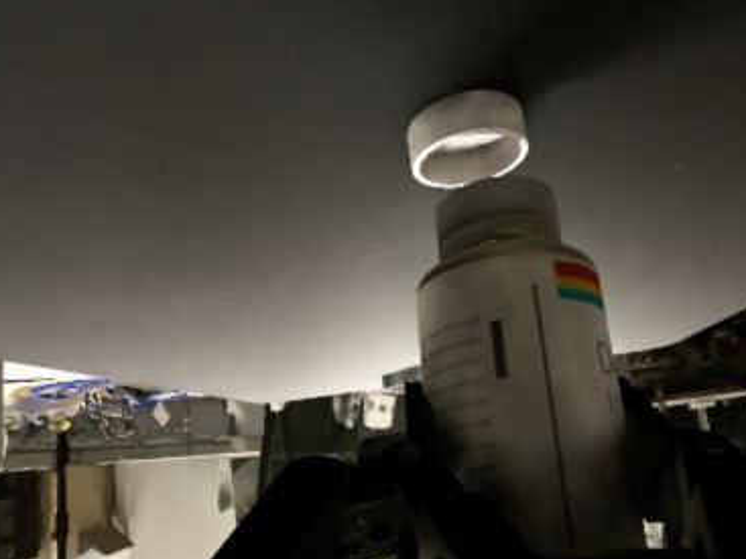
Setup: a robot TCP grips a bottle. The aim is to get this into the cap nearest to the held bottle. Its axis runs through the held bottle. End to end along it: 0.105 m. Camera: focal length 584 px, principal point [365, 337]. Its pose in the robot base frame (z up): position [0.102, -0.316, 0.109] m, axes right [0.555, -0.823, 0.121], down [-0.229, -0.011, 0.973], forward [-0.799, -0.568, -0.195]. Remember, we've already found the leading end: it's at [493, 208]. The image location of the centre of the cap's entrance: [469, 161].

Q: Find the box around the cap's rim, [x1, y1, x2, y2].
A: [418, 133, 521, 185]
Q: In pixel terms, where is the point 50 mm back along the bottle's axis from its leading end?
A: [514, 371]
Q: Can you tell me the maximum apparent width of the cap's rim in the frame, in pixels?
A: 105 px
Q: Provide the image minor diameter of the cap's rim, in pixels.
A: 47 px
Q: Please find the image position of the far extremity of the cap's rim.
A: [473, 182]
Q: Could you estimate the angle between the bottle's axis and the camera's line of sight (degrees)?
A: 61.1 deg
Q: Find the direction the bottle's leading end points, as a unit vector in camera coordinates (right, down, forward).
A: [-0.05, -0.95, 0.31]
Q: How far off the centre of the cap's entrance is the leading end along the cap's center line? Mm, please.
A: 27.1 mm
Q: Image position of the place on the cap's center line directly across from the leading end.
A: [482, 235]
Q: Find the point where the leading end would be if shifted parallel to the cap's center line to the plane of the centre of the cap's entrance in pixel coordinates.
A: [479, 126]
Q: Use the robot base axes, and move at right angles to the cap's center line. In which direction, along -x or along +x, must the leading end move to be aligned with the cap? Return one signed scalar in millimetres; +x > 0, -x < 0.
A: -17.6
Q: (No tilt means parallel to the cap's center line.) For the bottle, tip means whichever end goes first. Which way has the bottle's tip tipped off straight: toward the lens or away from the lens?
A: Away from the lens, by 7.4°.
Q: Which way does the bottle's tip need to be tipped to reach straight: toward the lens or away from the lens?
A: Toward the lens, by 7.4°.
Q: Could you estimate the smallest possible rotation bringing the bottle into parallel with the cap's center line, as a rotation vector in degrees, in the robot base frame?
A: [7, -3, 0]
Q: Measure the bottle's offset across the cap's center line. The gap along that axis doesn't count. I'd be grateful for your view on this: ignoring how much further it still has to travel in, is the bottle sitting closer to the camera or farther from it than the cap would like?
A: closer
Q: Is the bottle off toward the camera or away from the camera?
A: toward the camera
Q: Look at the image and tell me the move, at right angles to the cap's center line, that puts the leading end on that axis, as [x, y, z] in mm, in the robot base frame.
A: [-17.6, -12.7, 0.0]
